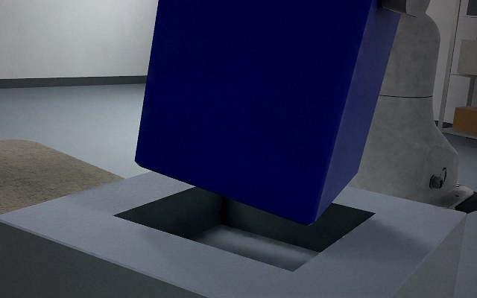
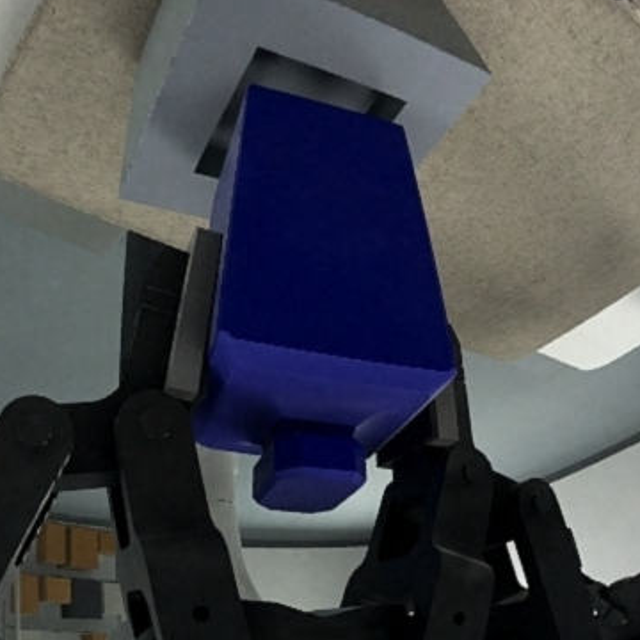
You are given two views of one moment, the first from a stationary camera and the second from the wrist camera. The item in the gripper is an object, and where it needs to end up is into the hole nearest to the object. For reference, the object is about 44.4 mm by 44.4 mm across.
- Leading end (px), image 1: (253, 169)
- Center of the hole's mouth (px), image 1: (251, 214)
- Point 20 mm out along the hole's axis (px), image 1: (257, 138)
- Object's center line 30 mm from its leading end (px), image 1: (279, 53)
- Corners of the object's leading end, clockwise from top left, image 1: (131, 164), (213, 127), (358, 174), (311, 229)
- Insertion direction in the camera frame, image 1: [-0.07, 0.97, 0.22]
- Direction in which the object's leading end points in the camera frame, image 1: [-0.19, 0.93, 0.32]
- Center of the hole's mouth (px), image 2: (297, 136)
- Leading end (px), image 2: (303, 164)
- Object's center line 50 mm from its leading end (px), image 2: (305, 303)
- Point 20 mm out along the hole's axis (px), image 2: (307, 183)
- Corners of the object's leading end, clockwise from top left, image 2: (248, 80), (405, 124), (348, 232), (212, 201)
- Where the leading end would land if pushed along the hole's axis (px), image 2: (298, 137)
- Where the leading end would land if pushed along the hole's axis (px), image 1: (250, 214)
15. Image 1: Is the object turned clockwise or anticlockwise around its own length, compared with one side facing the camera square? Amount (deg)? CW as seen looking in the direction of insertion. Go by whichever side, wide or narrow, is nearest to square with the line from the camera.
Clockwise, 18°
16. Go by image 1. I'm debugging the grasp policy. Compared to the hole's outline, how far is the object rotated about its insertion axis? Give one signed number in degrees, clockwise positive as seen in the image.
-9°
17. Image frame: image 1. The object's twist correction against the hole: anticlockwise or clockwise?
The twist correction is clockwise.
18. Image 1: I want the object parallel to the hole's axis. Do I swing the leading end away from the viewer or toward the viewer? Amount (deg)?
Toward, 6°
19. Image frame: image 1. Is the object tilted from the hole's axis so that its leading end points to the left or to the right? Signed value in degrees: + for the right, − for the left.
-7
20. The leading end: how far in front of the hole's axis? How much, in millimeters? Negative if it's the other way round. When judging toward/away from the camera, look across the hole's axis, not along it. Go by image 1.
-0.4
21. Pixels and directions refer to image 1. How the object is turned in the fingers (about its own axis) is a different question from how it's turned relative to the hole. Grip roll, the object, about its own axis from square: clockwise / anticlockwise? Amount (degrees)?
Anticlockwise, 6°
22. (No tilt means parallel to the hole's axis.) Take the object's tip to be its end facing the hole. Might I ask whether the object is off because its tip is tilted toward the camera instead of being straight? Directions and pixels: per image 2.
No
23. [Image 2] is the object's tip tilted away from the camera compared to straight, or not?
yes
